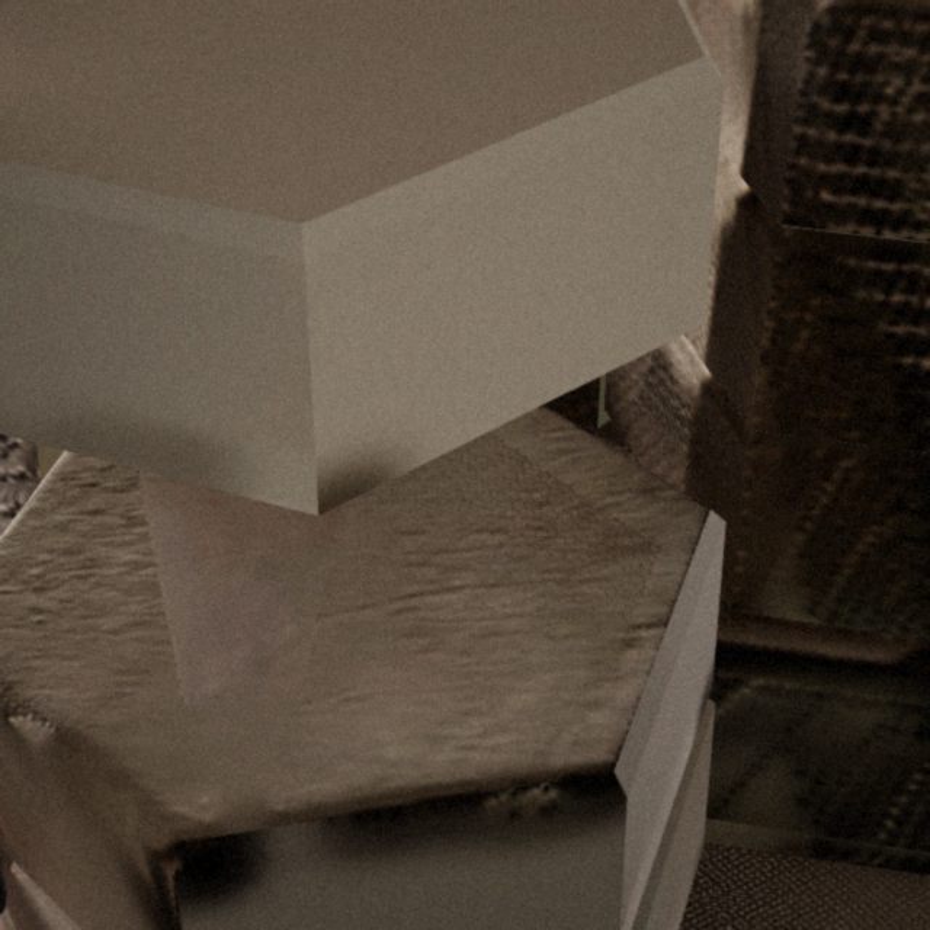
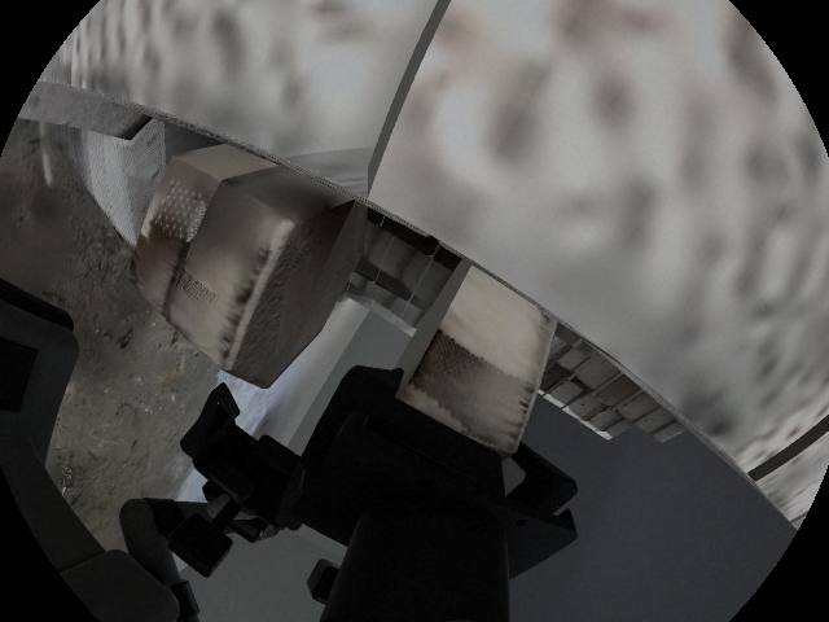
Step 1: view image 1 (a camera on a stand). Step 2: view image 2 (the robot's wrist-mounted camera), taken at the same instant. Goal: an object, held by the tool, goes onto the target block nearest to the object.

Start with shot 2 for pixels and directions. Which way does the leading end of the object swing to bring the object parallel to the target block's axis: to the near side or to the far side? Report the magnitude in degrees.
far side, 1°

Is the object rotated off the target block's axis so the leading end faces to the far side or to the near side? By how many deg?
near side, 1°

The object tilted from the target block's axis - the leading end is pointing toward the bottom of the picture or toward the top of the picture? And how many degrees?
up, 1°

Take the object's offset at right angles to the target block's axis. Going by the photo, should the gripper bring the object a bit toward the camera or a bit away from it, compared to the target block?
A bit away from the camera, 14.6 mm.

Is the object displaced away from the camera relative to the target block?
No
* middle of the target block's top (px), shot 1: (334, 563)
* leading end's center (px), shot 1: (274, 235)
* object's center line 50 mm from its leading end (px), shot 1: (262, 60)
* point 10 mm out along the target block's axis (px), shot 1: (333, 535)
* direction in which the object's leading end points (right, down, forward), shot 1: [0.00, 0.78, 0.63]
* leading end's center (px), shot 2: (408, 352)
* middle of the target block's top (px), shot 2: (312, 296)
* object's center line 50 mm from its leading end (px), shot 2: (458, 381)
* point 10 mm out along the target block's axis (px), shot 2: (320, 301)
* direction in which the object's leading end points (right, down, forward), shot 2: [-0.86, -0.52, 0.00]
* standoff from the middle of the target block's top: 102.1 mm
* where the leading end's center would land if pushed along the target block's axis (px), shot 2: (308, 292)
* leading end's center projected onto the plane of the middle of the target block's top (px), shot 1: (294, 543)
